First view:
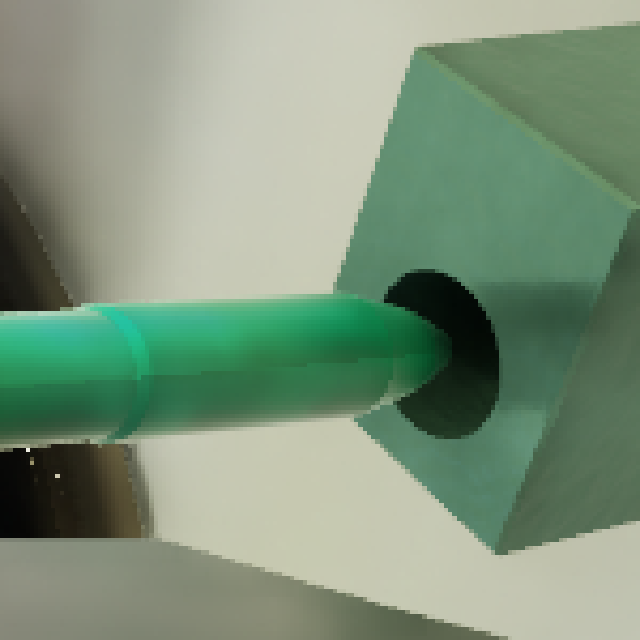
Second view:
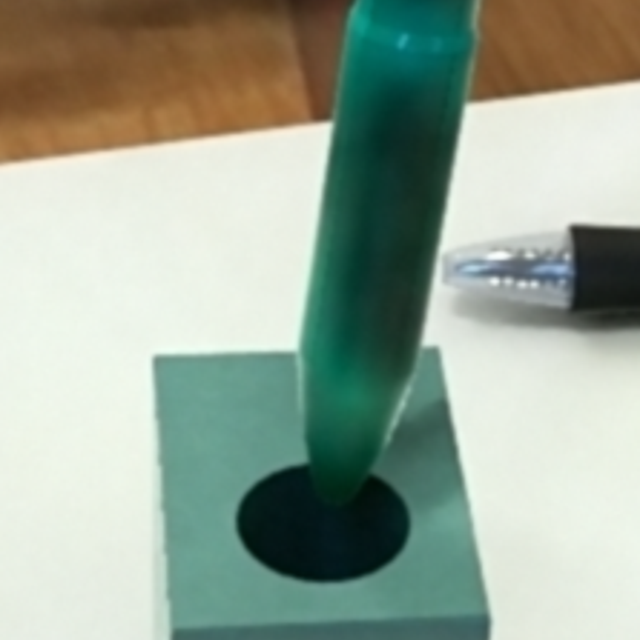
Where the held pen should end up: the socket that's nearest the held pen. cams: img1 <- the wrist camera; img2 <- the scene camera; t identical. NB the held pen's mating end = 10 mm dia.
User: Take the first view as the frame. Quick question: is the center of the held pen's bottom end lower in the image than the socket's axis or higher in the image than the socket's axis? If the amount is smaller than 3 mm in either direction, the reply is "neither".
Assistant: neither

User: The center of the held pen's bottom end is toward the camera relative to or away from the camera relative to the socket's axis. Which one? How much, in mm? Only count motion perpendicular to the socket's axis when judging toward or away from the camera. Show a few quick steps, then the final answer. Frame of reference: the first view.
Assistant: The first view: leading end at (438,347), socket at (435,354)
The second view: leading end at (334,497), socket at (323,521)
Let g be the gap along the axis, d the offset away from the first view's camera, and s the offset downward in the first view
s ≈ -0.5 mm
In the first view it looks -0.4 mm out along the axis: 0.73 g + 0.68 d = -0.4
In the second view it looks 2.0 mm out along the axis: 0.73 g - 0.53 d - 0.44 s = 2.0
Solving: g = 1.1 mm, d = -1.8 mm
Answer: toward, 1.8 mm

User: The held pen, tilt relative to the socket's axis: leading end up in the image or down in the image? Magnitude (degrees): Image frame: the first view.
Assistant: down, 4°

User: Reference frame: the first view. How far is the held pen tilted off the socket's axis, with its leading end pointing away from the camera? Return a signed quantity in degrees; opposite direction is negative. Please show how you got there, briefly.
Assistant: If it were straight, the held pen would be seen about 47° from end-on
It's seen about 34° from end-on
Its tail end leans 47 - 34 = 13° toward the camera, so its leading end points away from the camera
Answer: +13
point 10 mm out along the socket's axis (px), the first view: (344,371)
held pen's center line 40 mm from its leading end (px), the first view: (115,372)
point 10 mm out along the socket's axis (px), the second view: (328,431)
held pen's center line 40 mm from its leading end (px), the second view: (409,51)
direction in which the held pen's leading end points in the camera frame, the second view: [-0.16, 0.89, 0.42]
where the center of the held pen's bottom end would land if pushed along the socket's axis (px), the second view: (333,507)
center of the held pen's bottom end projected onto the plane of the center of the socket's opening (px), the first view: (449,345)

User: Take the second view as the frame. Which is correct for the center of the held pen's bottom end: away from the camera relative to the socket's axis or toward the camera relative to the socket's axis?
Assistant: away

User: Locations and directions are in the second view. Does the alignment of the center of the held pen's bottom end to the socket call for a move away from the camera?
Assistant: no

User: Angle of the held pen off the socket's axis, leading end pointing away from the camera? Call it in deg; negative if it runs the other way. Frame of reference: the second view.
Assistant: -13

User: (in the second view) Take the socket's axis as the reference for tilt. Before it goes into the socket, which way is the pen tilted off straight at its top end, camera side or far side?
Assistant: Far side
